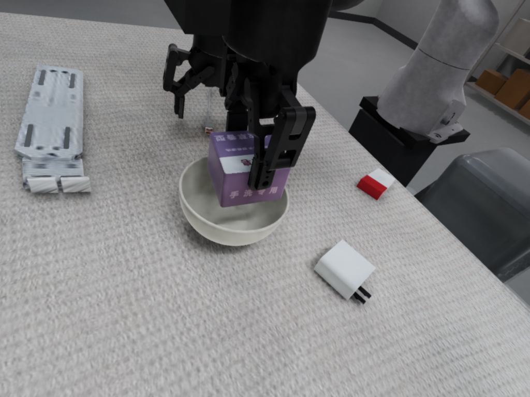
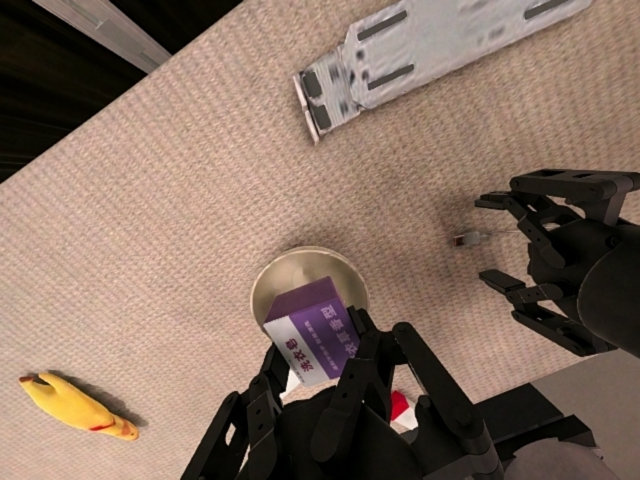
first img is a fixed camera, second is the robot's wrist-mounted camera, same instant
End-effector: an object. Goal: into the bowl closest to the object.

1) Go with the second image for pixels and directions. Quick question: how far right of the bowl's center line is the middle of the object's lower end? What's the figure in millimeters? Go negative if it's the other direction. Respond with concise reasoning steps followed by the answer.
Leading end at (317, 313), bowl at (310, 306)
Gap along the axis ≈ 1.6 mm
Pushed straight in, it lands at (317, 312)
Its miss has a component of 7.4 px right
Scale that way ≈ 0.99 px/mm
Offset = 7.4 / 0.99 = 7.5 mm
Answer: 7.5
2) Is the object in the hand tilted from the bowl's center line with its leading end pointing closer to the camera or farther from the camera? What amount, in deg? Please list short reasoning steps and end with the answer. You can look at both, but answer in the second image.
If it were straight, the object would be seen about 36° from end-on
It's seen about 36° from end-on
Its tail end leans 36 - 36 = 0°
Answer: 0 degrees
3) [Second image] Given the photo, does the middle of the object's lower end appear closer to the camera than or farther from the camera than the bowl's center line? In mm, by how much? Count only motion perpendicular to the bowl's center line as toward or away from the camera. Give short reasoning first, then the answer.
The second image: leading end at (317, 313), bowl at (310, 306)
The first image: leading end at (243, 184), bowl at (236, 188)
Let g be the gap along the axis, d the offset away from the second image's camera, and s the offset to the right in the second image
s ≈ 7.5 mm
In the second image it looks 6.3 mm out along the axis: 0.57 g + 0.82 d - 0.03 s = 6.3
In the first image it looks 6.4 mm out along the axis: 0.74 g + 0.03 d + 0.67 s = 6.4
Solving: g = 1.6 mm, d = 6.9 mm
Answer: 6.9 mm farther
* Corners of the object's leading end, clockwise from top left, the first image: (204, 169), (262, 163), (282, 199), (221, 208)
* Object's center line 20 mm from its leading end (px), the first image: (247, 170)
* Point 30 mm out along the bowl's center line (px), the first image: (242, 167)
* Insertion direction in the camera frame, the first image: [-0.25, 0.70, 0.67]
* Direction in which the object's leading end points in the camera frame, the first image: [-0.25, 0.67, 0.70]
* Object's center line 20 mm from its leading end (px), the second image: (316, 327)
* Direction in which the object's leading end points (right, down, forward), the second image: [0.02, -0.27, 0.96]
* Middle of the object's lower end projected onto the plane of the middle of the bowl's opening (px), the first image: (243, 185)
